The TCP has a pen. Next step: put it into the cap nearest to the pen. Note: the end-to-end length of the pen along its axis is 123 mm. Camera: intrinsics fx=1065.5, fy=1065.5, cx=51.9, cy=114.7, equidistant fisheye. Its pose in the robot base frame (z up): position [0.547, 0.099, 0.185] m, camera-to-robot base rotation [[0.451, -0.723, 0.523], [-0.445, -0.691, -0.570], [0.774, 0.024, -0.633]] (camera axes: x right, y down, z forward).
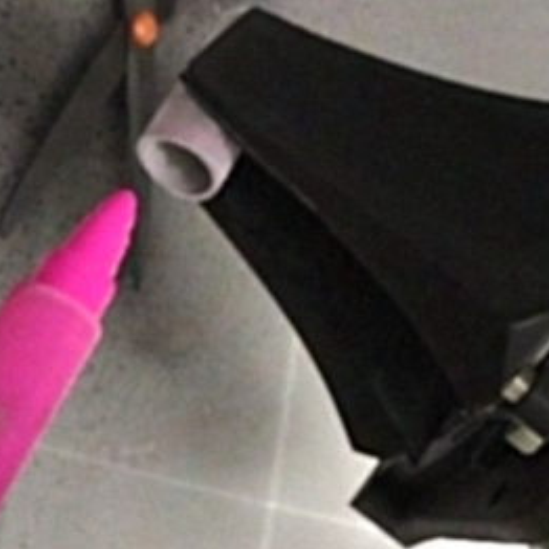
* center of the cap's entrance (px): (178, 168)
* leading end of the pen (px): (128, 193)
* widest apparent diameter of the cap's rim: 77 px
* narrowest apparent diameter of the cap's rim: 43 px
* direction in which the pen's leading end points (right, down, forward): [0.47, -0.68, 0.57]
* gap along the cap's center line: 6.7 mm
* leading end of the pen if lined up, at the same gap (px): (159, 197)
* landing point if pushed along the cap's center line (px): (148, 164)
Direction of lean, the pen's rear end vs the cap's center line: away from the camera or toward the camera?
toward
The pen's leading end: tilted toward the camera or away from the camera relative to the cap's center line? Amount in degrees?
away, 2°
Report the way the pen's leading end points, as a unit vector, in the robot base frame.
[1.00, -0.07, -0.01]
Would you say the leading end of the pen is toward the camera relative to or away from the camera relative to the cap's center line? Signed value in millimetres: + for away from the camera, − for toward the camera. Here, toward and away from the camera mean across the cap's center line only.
+4.0
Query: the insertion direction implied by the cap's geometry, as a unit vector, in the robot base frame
[1.00, -0.07, 0.04]
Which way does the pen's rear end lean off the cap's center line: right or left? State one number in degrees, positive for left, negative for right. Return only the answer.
-2
